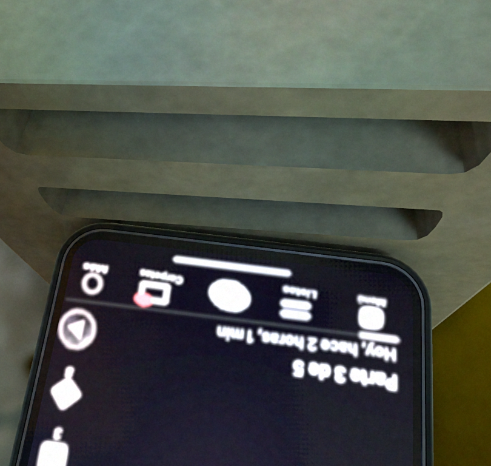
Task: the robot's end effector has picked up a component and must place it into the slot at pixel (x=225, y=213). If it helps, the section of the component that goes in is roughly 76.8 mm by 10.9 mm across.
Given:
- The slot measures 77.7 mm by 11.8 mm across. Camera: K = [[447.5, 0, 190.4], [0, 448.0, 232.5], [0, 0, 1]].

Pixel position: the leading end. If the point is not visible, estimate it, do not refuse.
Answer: [241, 241]
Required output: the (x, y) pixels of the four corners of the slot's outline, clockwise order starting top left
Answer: [33, 186], [447, 210], [424, 241], [56, 215]
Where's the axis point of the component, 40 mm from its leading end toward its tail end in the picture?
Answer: [218, 440]
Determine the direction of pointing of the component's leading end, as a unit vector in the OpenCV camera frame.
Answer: [0.14, -0.95, 0.27]
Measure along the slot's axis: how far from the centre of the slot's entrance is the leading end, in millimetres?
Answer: 1 mm
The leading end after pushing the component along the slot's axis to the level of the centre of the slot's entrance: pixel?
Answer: [241, 237]
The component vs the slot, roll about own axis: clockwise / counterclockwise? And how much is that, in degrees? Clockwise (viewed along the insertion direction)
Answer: clockwise, 5 deg
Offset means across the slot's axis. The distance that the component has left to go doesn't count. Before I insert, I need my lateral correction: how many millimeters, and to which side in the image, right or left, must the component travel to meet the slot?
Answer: 4 mm, left
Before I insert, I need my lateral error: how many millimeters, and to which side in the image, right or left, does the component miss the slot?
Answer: 4 mm, right
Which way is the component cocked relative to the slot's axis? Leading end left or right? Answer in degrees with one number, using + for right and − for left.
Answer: 0
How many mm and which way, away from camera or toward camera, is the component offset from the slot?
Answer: 10 mm away from the camera.
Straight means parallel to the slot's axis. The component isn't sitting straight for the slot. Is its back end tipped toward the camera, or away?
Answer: Away
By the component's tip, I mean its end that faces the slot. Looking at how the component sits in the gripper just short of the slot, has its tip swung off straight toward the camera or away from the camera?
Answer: Its tip has swung 11° toward the camera.
